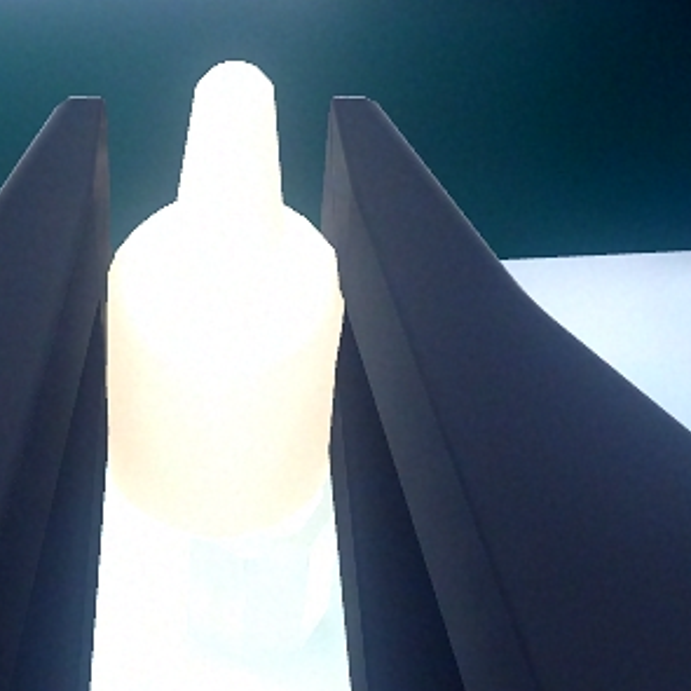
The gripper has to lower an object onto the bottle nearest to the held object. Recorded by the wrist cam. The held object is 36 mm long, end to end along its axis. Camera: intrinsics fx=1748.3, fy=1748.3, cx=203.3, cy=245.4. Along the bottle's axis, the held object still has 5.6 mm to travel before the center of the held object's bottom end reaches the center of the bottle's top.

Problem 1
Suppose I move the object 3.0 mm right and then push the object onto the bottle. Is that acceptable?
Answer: No. Tilt the object's upper end 5° to the near side, pivoting on its leading end. Then make that move, and push it straight on.
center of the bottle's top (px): (257, 486)
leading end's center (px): (219, 447)
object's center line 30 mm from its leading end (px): (219, 149)
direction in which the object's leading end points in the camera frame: [0.00, 0.71, 0.70]
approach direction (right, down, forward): [-0.01, 0.64, 0.77]
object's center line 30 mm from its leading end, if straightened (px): (226, 180)
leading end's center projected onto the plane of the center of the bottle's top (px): (217, 487)
